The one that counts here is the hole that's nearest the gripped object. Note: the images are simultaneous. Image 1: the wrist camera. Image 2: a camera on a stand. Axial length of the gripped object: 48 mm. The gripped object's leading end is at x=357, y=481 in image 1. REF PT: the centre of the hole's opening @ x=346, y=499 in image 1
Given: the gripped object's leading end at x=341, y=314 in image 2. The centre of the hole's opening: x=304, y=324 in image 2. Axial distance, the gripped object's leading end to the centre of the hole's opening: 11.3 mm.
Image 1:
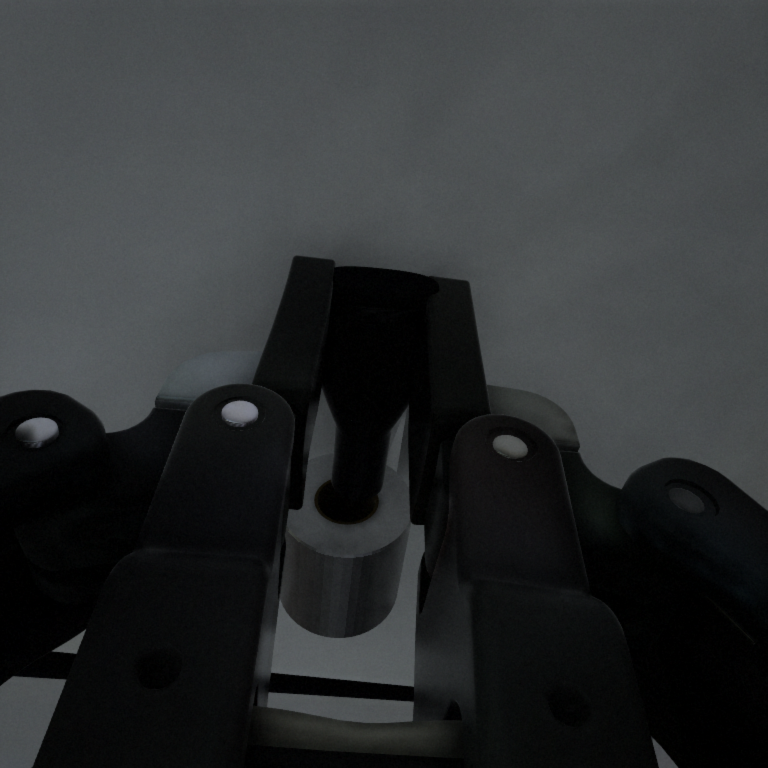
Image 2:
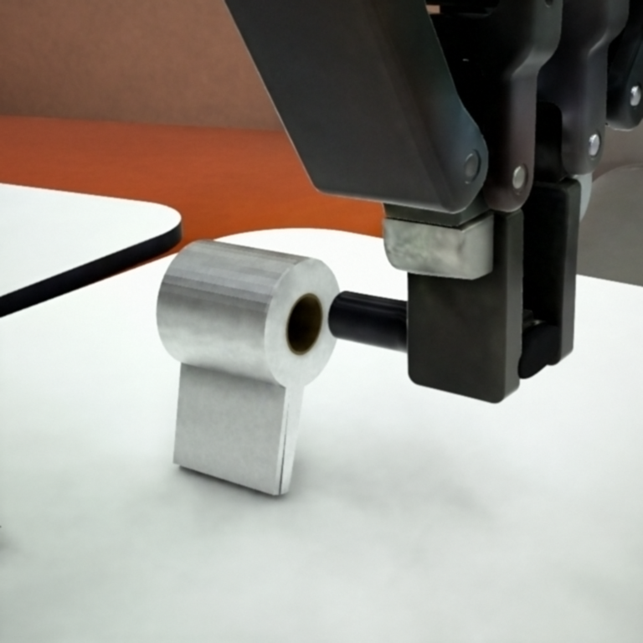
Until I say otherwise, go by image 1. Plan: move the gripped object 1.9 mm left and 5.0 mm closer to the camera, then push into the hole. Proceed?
Not yet. That move goes the wrong way. Move the gripped object 1.9 mm left and 5.0 mm farther from the camera. Then guide it straight in.
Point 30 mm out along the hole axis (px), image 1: x=356, y=395
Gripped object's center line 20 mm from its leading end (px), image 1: x=366, y=408
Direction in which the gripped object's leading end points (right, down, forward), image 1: [-0.11, 0.78, 0.62]
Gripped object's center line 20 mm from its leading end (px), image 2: x=420, y=329
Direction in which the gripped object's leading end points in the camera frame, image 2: [-0.81, -0.16, 0.56]
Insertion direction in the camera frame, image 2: [-0.82, -0.17, 0.55]
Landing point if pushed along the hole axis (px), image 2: x=299, y=305
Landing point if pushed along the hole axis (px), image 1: x=353, y=517

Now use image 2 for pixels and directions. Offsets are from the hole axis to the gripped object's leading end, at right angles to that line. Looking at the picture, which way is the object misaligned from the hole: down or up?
Up

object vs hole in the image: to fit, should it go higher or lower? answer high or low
low
